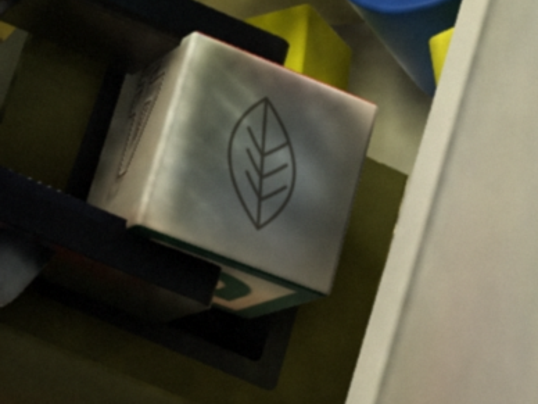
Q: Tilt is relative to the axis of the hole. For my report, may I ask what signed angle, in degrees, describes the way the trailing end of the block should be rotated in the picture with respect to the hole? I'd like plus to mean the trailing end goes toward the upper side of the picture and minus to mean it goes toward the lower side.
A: +9°
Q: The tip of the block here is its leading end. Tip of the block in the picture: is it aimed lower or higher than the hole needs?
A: higher
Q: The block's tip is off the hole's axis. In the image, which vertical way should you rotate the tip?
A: Down
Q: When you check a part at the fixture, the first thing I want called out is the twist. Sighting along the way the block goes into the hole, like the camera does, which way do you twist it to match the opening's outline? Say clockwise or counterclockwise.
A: clockwise
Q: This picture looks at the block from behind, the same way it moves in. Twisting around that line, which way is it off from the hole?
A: Counterclockwise.
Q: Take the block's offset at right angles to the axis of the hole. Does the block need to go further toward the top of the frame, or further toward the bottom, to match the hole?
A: Further toward the bottom
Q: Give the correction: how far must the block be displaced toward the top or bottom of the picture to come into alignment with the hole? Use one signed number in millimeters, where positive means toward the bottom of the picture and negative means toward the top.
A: +3.6 mm
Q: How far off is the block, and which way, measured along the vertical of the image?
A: 3.6 mm toward the top
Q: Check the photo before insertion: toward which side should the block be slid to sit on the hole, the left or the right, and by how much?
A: The right, 1.8 mm
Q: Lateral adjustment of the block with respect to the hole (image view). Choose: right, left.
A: Right
